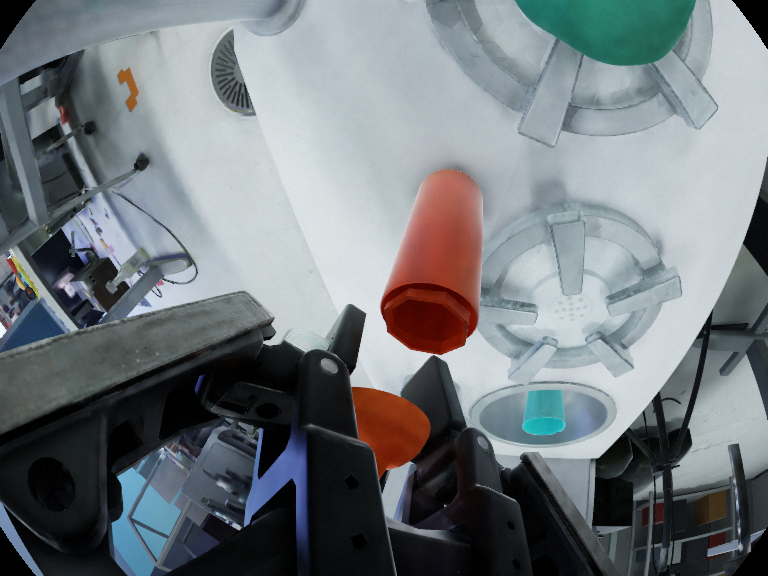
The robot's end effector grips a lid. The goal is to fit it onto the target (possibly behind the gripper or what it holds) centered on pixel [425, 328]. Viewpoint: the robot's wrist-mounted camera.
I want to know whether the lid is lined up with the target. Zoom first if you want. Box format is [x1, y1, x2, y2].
[280, 240, 570, 530]
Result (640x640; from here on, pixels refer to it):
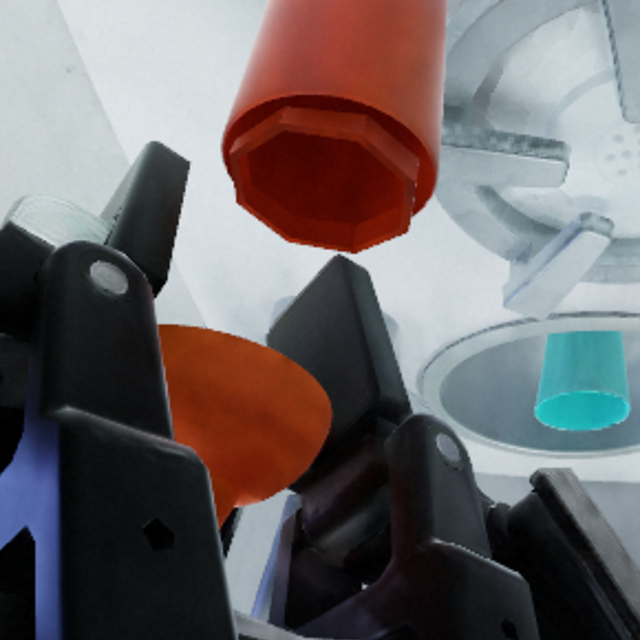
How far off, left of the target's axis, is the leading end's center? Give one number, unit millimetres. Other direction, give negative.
7
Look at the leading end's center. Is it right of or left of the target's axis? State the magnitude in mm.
7 mm left
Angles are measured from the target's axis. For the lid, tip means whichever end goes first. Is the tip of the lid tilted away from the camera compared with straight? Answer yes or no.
yes
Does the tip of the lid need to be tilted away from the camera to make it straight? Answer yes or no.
no
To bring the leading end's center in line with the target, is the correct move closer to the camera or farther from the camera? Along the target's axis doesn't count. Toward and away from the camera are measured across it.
Closer
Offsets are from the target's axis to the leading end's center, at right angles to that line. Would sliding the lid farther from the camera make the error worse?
Yes
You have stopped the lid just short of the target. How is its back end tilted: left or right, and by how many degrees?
Right, 6°
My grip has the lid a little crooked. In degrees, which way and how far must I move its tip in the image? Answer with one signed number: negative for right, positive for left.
-6°
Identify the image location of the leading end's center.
[201, 401]
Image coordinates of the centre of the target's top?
[320, 194]
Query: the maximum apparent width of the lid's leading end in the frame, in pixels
260
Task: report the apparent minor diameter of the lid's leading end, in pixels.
134
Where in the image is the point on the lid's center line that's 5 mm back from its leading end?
[193, 432]
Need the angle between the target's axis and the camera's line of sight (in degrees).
51
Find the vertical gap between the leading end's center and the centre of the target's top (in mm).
33
